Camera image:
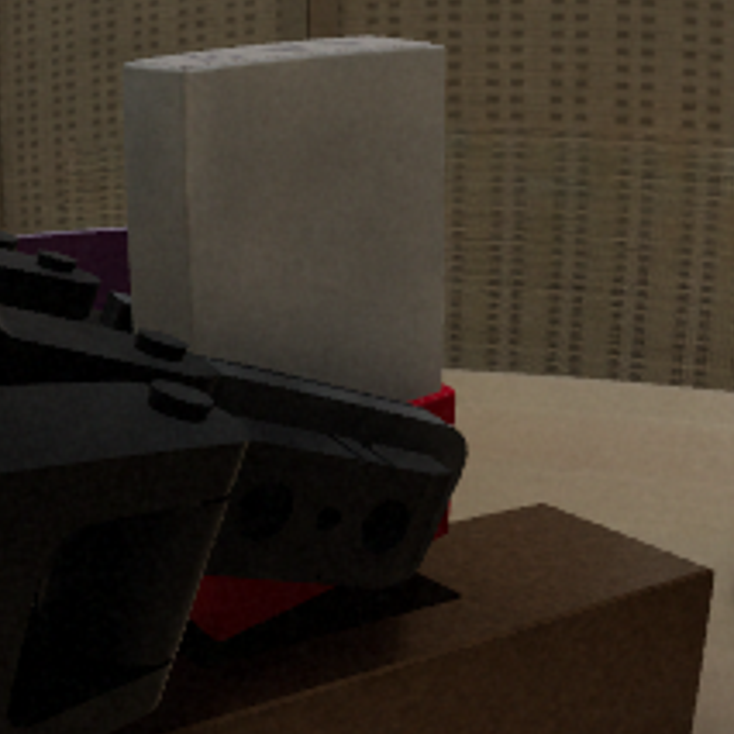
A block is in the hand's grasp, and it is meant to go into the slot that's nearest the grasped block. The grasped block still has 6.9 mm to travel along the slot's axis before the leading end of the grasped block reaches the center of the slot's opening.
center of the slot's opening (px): (304, 606)
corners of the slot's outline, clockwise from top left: (141, 616), (386, 556), (465, 597), (201, 670)
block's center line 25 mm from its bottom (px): (295, 383)
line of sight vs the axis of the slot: 67°
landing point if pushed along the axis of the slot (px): (303, 603)
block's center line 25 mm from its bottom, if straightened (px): (297, 369)

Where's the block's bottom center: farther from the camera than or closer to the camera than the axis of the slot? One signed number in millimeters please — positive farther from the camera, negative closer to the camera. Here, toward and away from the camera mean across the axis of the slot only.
1.1

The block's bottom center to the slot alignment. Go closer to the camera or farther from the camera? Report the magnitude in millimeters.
1.1 mm closer

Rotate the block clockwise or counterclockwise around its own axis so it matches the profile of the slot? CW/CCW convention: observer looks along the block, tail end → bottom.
clockwise

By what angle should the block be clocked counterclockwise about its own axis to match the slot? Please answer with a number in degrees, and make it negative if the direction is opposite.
-6

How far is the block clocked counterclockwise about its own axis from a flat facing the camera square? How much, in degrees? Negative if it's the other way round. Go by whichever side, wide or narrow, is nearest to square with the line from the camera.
35

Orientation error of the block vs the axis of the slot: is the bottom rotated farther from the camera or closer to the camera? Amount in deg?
14° farther

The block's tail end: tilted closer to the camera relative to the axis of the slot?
yes

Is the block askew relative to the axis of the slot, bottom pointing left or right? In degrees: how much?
1° right

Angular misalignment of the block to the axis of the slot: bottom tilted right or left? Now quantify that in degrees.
1° right

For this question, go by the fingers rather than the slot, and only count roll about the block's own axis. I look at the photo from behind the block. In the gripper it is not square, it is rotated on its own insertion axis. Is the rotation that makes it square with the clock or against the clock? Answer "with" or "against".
with

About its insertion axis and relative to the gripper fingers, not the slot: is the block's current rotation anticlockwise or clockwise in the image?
anticlockwise
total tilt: 14°
